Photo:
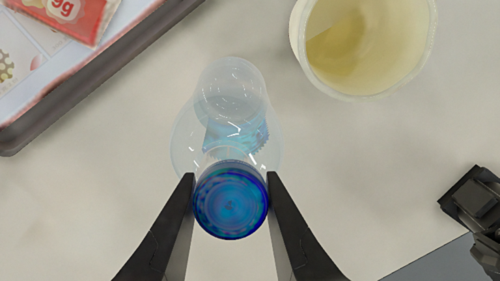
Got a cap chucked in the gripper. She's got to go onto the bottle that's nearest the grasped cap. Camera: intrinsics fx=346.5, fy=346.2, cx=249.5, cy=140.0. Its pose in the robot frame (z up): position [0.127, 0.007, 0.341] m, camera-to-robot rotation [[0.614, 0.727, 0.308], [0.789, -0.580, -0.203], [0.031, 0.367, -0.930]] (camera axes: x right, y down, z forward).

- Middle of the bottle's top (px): [223, 182]
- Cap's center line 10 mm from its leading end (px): [230, 201]
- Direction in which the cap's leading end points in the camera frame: [-0.04, -0.20, 0.98]
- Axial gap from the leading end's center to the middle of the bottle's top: 6.8 mm
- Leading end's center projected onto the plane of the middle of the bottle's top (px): [231, 185]
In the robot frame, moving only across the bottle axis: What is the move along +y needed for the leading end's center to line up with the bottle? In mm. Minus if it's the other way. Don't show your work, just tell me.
-1.5
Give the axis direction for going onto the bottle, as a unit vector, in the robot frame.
[0.00, 0.00, -1.00]
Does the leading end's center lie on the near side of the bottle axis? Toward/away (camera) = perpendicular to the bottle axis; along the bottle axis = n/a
No
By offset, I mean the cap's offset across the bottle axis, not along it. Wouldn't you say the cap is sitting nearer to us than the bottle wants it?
No
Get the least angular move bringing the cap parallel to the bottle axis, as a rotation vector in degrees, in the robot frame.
[7, 8, 0]
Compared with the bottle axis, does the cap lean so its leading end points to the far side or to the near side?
Far side
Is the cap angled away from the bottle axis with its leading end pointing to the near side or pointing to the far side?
Far side
